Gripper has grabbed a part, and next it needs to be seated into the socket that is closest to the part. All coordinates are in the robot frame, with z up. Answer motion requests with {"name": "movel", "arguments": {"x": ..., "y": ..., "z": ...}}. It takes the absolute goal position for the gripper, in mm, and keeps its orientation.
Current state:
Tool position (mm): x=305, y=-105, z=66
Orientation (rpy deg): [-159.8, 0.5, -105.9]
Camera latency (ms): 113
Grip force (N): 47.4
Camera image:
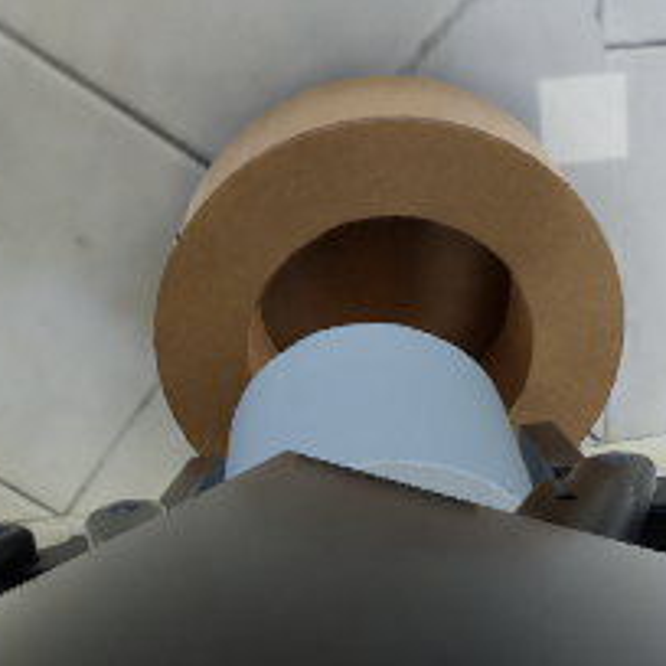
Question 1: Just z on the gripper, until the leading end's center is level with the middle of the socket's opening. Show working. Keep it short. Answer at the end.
Now at x=305, y=-105, z=66
Move by x=0, y=0, z=-10
x: 305 + 0 = 305
y: -105 + 0 = -105
z: 66 - 10 = 56
=> {"name": "movel", "arguments": {"x": 305, "y": -105, "z": 56}}
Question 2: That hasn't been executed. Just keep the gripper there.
{"name": "movel", "arguments": {"x": 305, "y": -105, "z": 66}}
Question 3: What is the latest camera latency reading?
113 ms
